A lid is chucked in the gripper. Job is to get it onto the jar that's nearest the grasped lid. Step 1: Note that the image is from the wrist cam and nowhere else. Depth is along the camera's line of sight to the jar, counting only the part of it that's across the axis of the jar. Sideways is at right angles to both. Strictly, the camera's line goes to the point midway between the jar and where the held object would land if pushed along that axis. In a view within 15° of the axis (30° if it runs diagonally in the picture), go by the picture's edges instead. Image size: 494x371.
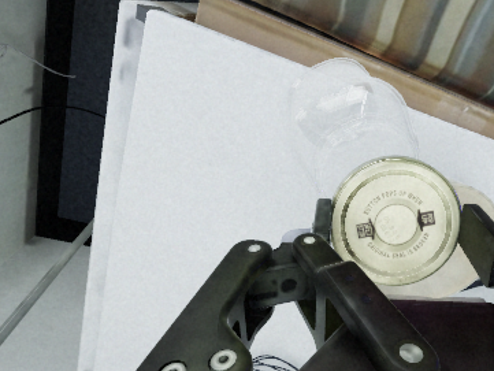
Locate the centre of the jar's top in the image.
(370, 177)
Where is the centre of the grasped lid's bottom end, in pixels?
(392, 218)
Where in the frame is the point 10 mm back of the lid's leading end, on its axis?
(396, 225)
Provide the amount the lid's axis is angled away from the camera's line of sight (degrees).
20
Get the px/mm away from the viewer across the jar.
1.6
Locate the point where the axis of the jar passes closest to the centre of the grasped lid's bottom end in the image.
(377, 191)
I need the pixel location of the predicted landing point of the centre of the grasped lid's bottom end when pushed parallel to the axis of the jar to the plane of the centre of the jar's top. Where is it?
(384, 203)
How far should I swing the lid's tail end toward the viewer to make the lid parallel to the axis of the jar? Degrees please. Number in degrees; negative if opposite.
-17
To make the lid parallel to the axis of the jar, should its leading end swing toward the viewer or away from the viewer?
Toward
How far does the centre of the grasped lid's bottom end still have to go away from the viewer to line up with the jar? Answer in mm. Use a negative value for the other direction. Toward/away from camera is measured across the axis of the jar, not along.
-19.3
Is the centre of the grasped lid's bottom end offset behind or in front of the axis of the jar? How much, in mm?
19.3 mm behind
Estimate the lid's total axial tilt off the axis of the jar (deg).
17
